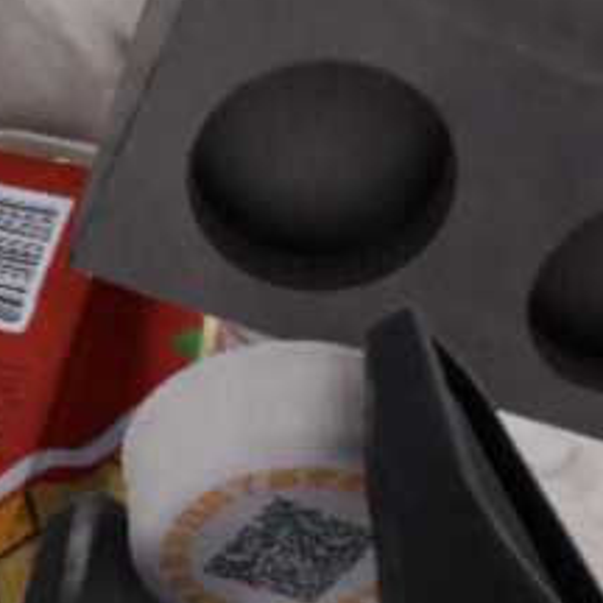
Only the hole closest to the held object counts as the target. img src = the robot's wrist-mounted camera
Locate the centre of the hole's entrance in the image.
[322, 182]
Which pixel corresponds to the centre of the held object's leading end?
[280, 452]
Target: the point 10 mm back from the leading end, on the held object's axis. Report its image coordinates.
[291, 531]
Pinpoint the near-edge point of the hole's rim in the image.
[316, 60]
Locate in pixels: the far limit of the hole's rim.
[328, 291]
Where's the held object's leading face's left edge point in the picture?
[123, 467]
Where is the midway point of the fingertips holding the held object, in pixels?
[308, 505]
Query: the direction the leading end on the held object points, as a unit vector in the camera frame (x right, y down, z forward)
[-0.10, -0.51, 0.85]
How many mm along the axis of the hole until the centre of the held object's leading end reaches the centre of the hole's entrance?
35.7 mm
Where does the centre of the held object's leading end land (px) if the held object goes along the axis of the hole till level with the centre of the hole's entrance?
[273, 248]
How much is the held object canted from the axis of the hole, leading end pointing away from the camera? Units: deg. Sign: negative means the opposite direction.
-6
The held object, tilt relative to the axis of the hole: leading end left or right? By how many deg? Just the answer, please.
4° left
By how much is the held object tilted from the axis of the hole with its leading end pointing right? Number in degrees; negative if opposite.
-4
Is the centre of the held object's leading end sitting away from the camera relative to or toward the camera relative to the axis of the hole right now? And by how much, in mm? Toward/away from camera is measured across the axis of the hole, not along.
8.8 mm away
